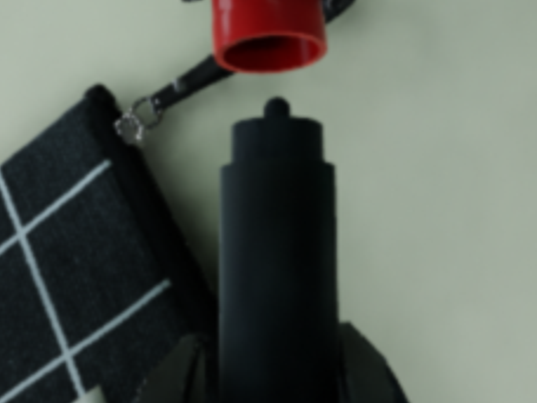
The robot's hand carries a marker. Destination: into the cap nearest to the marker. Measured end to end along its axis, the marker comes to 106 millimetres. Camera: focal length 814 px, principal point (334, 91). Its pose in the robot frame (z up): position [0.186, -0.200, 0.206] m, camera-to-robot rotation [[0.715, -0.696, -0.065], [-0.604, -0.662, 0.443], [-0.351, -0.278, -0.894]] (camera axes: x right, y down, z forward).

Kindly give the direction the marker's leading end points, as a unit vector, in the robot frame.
[0.63, 0.77, 0.04]
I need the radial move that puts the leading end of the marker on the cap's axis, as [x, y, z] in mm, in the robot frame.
[-0.2, 0.1, 0.2]
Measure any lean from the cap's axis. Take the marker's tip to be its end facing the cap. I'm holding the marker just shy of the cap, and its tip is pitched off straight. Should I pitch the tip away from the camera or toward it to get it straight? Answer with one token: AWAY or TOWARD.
AWAY
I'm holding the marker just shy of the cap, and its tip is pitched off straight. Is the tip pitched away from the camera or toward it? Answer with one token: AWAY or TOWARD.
TOWARD
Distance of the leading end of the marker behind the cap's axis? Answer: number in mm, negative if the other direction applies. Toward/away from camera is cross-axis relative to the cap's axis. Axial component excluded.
0.1
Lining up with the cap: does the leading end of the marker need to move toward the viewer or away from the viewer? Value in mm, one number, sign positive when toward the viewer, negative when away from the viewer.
0.1
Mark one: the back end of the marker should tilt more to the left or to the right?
right
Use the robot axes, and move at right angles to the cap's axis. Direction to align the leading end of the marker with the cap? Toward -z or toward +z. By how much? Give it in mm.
+z, 0.2 mm
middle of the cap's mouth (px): (271, 54)
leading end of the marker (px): (276, 97)
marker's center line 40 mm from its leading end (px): (279, 346)
